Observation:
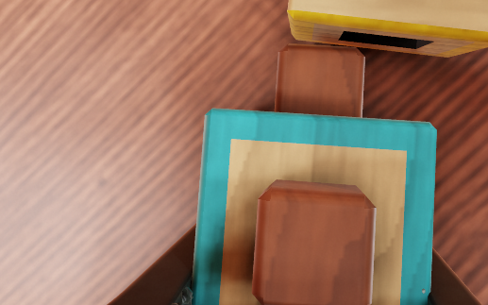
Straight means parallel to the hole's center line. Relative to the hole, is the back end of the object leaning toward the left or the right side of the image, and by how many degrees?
Toward the right side, 4 degrees
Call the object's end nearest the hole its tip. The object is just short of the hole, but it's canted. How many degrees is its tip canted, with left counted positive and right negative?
+4°
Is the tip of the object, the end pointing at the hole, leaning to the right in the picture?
No
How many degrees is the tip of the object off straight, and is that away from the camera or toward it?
4°, away from the camera
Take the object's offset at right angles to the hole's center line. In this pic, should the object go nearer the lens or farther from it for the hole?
Farther
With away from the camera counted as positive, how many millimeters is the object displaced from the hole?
-2.1 mm
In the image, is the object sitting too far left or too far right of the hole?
Left
